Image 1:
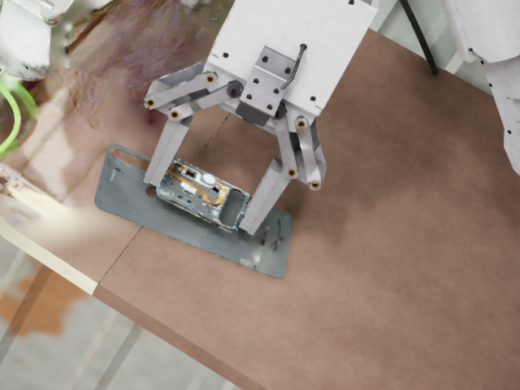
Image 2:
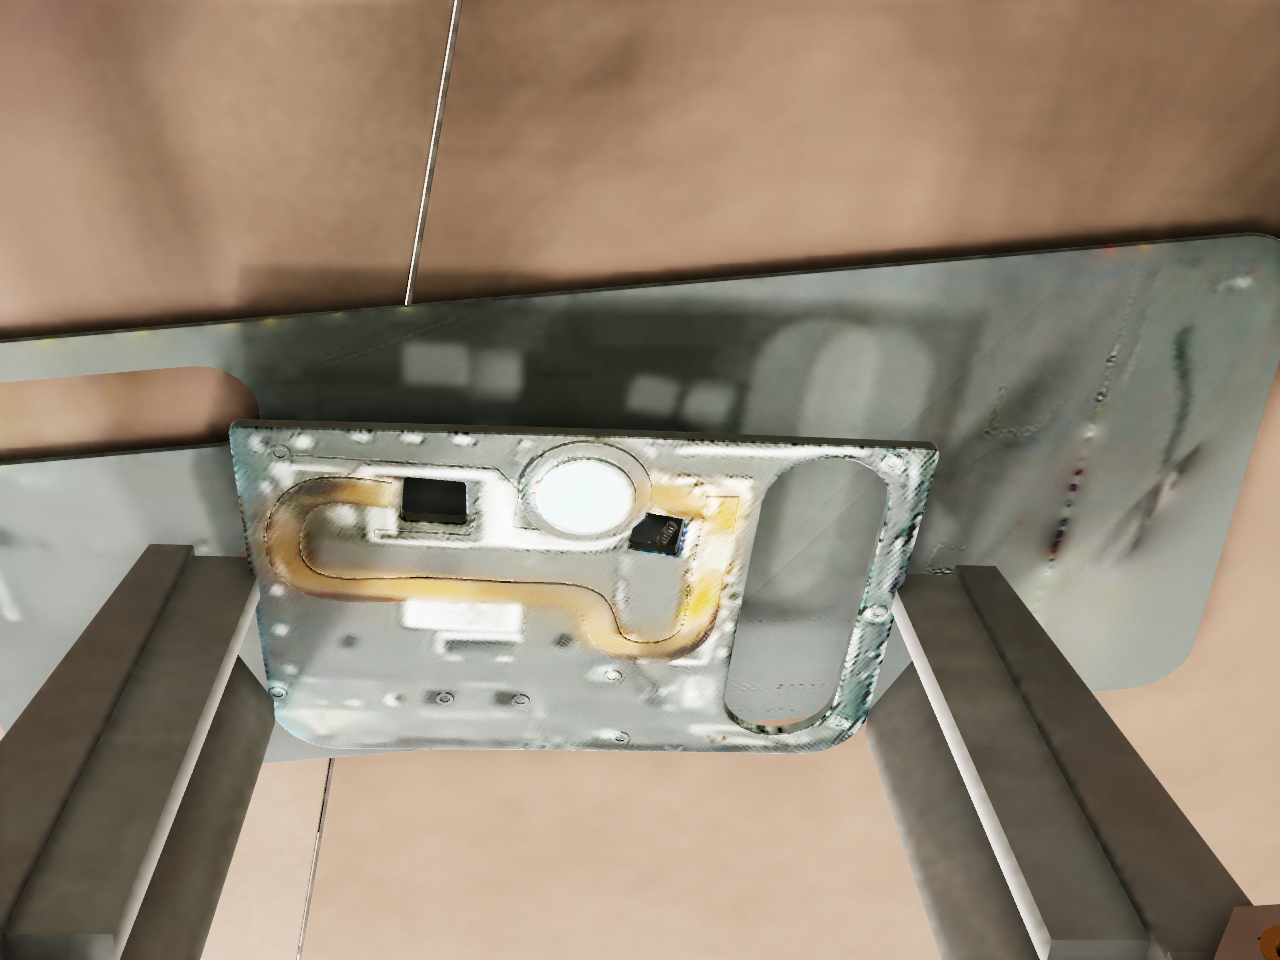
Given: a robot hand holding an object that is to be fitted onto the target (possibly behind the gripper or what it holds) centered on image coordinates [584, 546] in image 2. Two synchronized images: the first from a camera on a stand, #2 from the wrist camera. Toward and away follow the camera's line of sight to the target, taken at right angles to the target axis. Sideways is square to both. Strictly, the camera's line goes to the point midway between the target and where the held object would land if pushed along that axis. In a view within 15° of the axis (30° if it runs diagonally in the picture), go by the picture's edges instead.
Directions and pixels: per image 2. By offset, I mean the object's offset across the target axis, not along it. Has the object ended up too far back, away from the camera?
No

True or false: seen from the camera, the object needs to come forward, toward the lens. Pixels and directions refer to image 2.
False

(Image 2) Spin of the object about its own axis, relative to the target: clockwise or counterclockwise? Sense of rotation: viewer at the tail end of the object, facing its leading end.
Clockwise

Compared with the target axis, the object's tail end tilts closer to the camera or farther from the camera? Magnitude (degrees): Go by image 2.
1 degree closer

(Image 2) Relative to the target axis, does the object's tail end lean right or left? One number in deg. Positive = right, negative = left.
-1

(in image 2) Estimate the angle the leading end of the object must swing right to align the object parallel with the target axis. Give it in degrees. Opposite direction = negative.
-1

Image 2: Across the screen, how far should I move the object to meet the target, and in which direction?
1 mm to the right

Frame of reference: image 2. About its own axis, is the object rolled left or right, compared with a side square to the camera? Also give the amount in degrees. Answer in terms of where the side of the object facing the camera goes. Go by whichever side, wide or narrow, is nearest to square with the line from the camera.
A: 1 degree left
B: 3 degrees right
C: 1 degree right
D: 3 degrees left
B
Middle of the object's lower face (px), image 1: (203, 195)
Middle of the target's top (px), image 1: (196, 210)
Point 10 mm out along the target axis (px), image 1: (201, 202)
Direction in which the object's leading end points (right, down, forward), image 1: [-0.39, 0.64, 0.67]
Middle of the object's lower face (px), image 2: (581, 600)
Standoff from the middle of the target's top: 13 mm
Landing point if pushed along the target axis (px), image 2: (578, 519)
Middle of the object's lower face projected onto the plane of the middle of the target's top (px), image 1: (196, 205)
